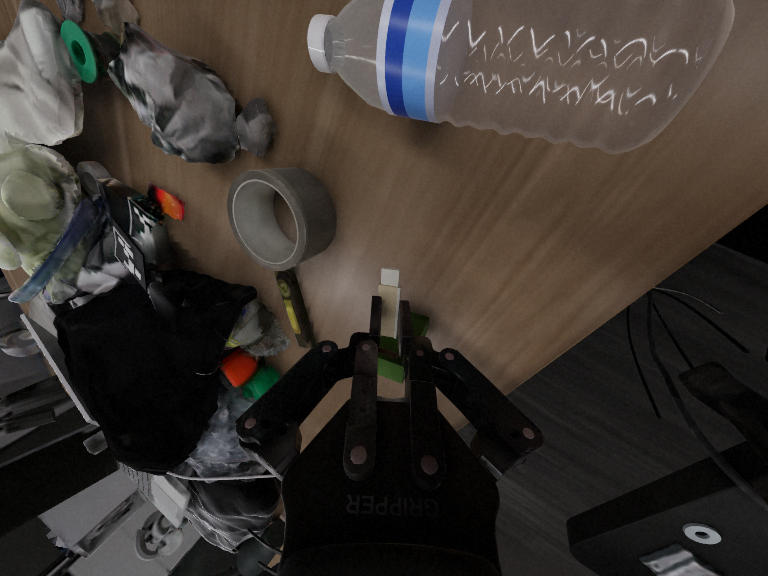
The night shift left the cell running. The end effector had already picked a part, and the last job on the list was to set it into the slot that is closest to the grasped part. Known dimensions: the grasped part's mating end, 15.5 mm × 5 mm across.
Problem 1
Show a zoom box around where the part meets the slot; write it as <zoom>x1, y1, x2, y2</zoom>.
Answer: <zoom>310, 270, 440, 400</zoom>
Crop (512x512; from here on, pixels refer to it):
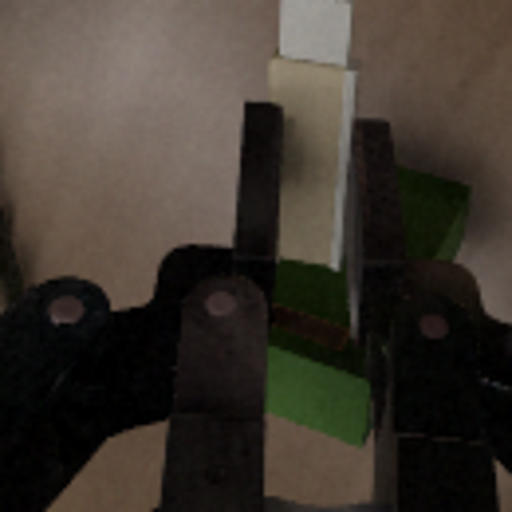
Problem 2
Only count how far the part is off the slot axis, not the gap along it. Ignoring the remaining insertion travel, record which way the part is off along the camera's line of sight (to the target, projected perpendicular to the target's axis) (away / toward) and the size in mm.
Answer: Toward, 4.1 mm
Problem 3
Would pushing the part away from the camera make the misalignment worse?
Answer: No
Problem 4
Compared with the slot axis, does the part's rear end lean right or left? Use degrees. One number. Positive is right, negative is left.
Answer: -1
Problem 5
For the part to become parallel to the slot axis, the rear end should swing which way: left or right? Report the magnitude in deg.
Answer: right, 1 deg
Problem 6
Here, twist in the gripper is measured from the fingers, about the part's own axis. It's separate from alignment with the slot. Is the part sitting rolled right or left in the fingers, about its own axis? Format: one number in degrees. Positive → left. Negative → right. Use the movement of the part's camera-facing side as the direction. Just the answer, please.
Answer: 13
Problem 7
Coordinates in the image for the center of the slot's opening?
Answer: [305, 326]
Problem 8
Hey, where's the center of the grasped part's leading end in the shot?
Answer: [303, 256]
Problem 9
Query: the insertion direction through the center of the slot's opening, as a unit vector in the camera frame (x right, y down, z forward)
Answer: [-0.06, 0.88, 0.47]
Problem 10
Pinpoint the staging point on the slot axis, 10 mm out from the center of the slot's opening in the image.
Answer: [309, 288]
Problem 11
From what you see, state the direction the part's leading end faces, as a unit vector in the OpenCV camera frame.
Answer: [-0.04, 0.87, 0.49]
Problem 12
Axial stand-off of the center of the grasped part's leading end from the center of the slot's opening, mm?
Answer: 21.1 mm
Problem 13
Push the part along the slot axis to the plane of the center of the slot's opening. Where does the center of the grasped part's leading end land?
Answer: [295, 339]
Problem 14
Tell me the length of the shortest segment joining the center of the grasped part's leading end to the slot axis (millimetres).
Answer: 4.5 mm
